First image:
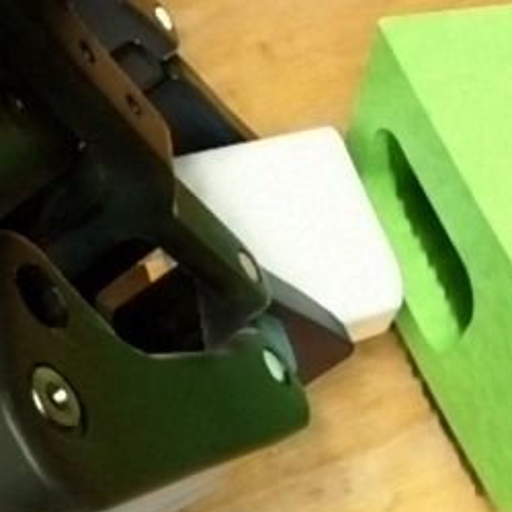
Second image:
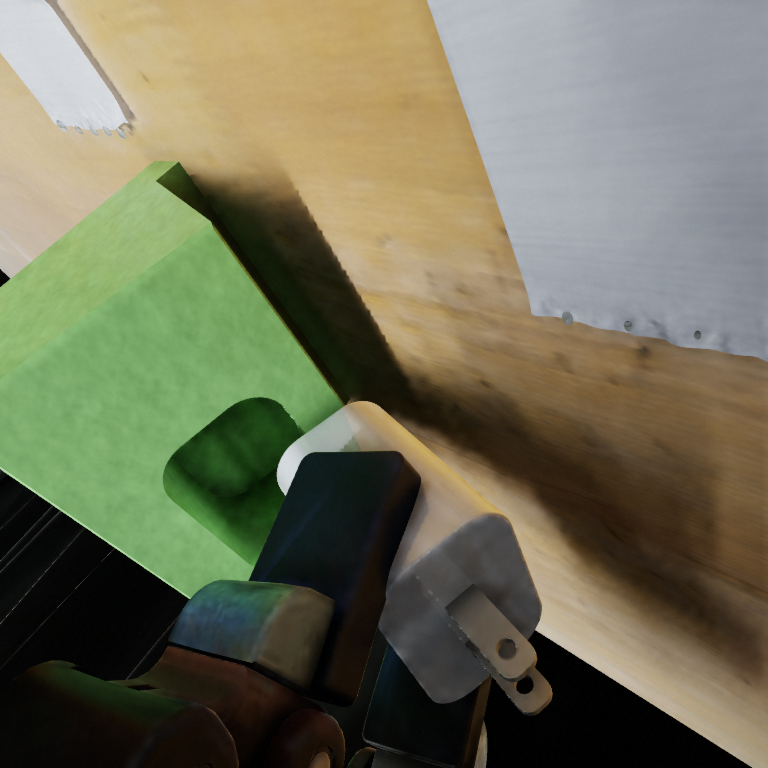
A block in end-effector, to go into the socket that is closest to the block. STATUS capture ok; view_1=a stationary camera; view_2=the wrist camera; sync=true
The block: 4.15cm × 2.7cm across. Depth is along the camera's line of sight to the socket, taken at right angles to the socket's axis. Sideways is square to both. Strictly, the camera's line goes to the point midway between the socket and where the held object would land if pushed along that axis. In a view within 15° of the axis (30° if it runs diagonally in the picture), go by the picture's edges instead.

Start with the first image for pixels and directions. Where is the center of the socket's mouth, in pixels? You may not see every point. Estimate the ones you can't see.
(411, 242)

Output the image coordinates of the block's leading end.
(352, 230)

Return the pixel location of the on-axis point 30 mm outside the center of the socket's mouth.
(260, 281)

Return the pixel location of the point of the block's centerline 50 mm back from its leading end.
(118, 291)

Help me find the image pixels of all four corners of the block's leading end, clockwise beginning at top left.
(330, 110), (410, 290), (378, 344), (307, 180)

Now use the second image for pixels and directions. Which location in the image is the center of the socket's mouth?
(265, 488)

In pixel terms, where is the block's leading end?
(356, 486)

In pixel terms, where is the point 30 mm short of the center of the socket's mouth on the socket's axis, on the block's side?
(327, 584)

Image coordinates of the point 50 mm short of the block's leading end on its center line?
(502, 652)

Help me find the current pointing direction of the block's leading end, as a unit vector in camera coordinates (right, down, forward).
[-0.50, -0.40, 0.76]

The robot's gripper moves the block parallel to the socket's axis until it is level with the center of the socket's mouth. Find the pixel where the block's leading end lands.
(349, 479)

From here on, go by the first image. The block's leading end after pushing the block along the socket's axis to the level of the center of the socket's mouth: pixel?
(367, 226)

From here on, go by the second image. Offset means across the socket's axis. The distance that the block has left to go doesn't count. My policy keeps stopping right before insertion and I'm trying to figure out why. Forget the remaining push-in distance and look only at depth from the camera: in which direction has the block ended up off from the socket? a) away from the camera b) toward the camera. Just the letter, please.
a

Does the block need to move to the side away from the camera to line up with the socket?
No

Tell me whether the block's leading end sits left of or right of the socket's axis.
Right

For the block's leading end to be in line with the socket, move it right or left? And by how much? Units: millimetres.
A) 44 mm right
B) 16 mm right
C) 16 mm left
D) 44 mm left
C

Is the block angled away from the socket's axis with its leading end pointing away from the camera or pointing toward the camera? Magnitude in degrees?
Away, 0.8 deg

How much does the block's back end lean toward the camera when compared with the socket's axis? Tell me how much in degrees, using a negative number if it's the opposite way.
0.8

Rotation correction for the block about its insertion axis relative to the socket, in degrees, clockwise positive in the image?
-5.8

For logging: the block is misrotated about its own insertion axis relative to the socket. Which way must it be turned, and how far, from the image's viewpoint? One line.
counterclockwise 5.8 degrees

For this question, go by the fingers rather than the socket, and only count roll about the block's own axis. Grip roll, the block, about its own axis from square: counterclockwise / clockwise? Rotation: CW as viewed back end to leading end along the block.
Clockwise

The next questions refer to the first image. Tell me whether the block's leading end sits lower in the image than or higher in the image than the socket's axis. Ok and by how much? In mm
Higher, 5 mm
